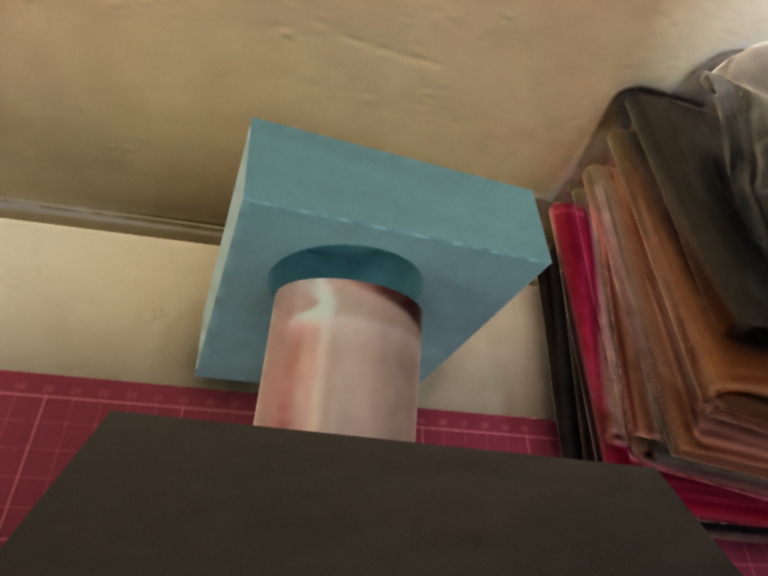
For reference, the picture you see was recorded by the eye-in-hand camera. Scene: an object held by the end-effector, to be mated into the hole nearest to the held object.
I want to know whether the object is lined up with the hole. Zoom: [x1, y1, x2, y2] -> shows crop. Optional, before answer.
[200, 210, 480, 490]
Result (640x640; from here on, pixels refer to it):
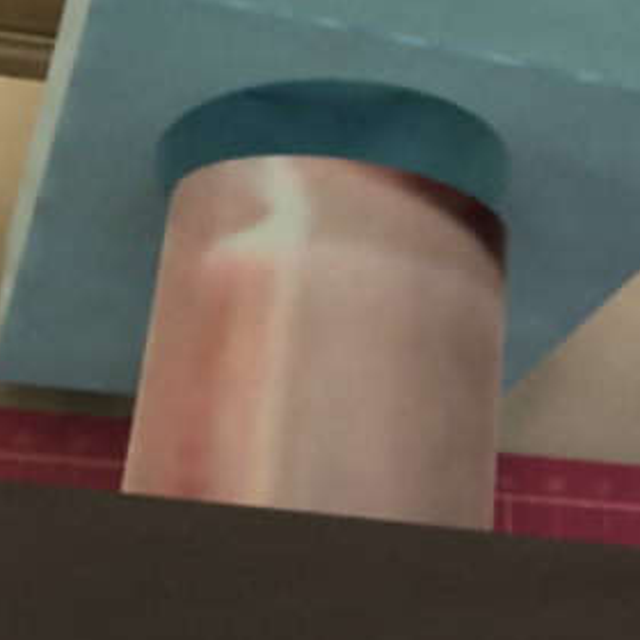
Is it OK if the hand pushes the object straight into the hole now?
No. Swing the object's tail end 7° right and 7° toward the camera, pivoting on its leading end. Then slide it straight in.
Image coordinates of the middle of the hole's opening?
(335, 174)
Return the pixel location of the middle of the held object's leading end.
(342, 222)
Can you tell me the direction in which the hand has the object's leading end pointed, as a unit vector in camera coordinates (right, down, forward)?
[0.07, -0.90, 0.43]
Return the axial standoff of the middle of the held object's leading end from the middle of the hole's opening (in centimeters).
0.8 cm
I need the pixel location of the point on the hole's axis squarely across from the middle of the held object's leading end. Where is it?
(336, 224)
